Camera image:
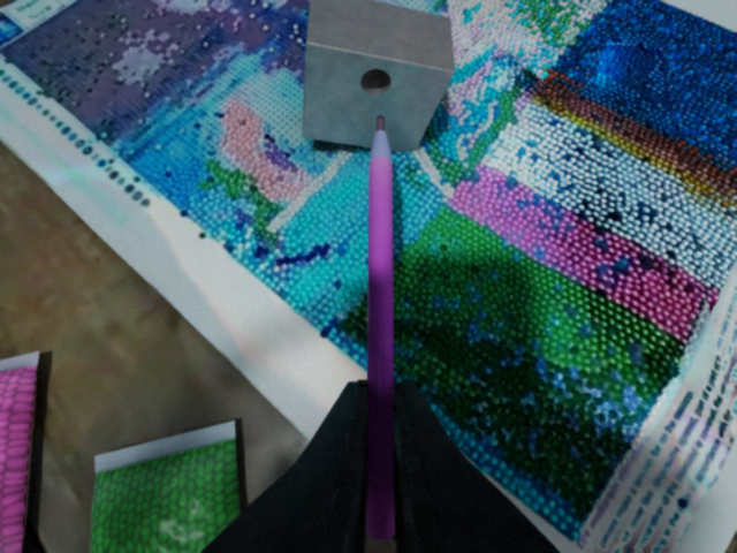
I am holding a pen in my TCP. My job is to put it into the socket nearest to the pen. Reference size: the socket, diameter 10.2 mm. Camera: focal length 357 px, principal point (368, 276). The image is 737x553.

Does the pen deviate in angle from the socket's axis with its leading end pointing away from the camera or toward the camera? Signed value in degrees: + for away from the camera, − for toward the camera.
-5

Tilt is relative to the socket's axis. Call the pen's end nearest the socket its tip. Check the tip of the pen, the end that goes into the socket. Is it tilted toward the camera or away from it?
Toward the camera

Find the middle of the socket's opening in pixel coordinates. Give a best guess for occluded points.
(375, 82)

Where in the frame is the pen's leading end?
(380, 117)

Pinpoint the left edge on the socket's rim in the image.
(360, 82)

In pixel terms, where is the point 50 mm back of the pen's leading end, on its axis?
(380, 267)

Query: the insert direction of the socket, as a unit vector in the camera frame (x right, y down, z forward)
[0.01, -0.94, 0.33]

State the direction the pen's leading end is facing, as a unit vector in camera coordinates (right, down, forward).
[0.01, -0.97, 0.24]

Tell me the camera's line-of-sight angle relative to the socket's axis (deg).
42 deg

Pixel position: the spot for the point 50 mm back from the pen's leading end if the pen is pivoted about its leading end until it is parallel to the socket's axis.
(380, 261)

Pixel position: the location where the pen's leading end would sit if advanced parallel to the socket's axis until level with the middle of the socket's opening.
(380, 81)
